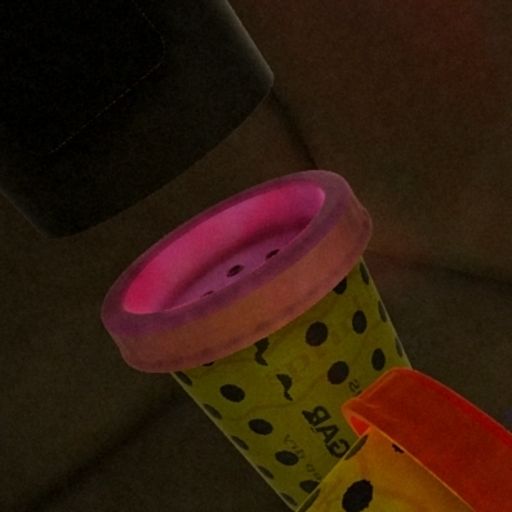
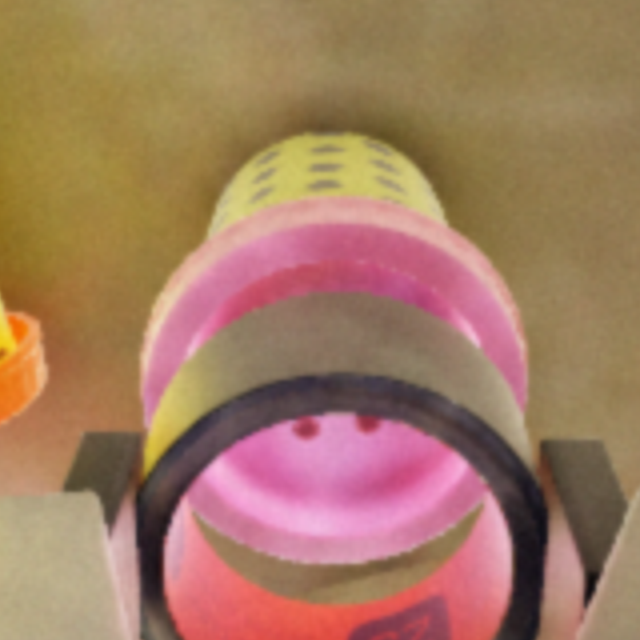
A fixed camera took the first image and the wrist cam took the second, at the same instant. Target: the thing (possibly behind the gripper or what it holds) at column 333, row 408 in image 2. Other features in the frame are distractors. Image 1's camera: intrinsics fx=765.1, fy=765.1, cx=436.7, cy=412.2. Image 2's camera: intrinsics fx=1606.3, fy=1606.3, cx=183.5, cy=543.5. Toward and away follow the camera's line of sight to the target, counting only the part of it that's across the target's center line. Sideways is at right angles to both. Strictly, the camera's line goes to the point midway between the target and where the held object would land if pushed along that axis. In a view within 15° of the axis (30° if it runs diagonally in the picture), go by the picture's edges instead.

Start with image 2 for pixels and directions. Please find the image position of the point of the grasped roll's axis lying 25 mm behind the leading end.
[335, 570]

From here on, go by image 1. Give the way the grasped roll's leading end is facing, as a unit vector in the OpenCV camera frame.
[0.45, 0.66, 0.60]

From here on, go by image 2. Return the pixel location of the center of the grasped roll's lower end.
[335, 471]

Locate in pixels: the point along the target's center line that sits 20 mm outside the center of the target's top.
[336, 487]

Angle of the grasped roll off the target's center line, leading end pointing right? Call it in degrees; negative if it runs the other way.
0.7

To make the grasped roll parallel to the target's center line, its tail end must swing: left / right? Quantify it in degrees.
Right, 0.7°

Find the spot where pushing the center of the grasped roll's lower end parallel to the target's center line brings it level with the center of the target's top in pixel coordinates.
[332, 403]

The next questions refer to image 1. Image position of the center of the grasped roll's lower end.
[158, 152]

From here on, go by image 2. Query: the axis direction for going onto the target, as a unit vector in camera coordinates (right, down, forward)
[0.06, -0.54, 0.84]

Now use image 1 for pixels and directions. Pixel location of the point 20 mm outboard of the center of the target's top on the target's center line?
[154, 137]

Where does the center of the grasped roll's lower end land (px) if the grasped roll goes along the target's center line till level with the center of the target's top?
[217, 243]

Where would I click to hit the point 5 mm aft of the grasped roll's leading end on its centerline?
[137, 125]

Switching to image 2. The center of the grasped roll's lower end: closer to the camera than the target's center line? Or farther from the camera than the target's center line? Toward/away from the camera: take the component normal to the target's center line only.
Closer

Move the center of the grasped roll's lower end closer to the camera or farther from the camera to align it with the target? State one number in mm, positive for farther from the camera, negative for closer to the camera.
0.8

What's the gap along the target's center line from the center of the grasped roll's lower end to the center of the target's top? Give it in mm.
17.7 mm

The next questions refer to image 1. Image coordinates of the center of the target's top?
[221, 241]

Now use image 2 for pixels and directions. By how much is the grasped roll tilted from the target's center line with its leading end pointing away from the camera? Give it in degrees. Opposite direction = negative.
5.3

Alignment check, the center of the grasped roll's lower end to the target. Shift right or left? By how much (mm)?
Right, 0.1 mm

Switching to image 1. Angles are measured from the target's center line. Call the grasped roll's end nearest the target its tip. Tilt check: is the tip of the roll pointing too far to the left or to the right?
right

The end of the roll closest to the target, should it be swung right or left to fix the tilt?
It should be swung left.
